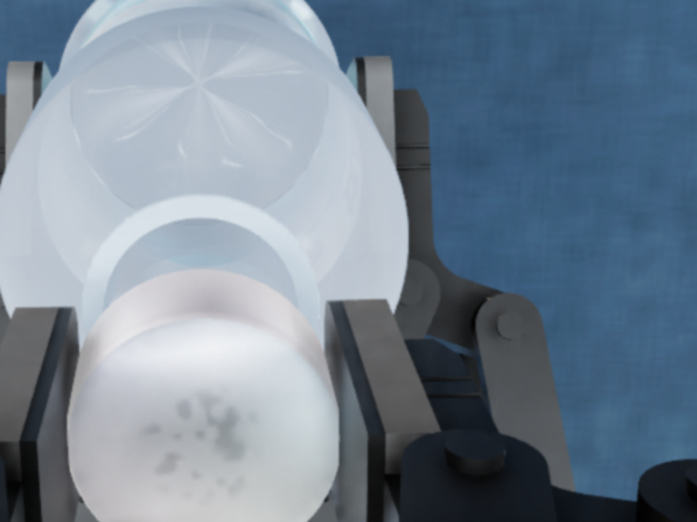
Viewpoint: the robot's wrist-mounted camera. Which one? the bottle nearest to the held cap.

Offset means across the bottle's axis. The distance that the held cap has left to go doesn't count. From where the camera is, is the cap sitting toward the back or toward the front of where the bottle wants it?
back
